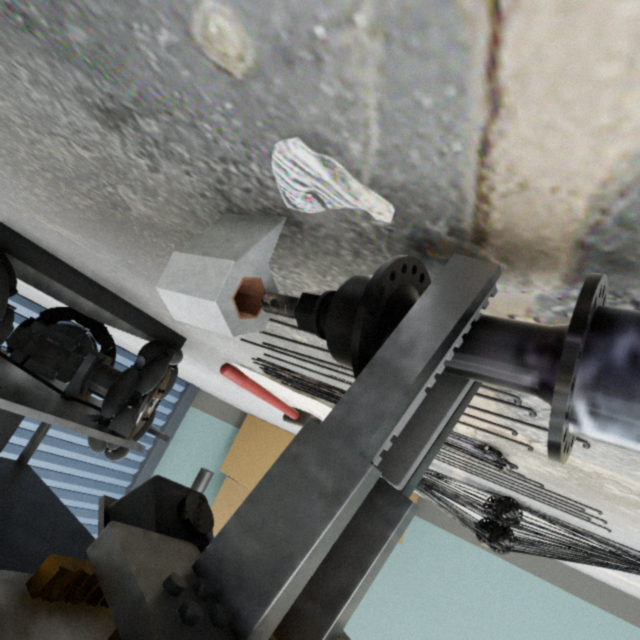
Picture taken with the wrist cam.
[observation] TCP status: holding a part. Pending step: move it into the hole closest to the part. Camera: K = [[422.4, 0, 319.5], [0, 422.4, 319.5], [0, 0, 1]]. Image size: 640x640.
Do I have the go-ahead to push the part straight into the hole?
No. Move the part 7 mm to the near side. Then push it straight in.
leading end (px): [267, 301]
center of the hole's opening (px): [250, 298]
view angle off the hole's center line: 43°
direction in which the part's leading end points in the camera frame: [-0.77, -0.18, 0.61]
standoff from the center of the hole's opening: 1 mm
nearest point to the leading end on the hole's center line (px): [253, 298]
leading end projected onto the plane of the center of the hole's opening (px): [264, 301]
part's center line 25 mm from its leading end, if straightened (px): [320, 313]
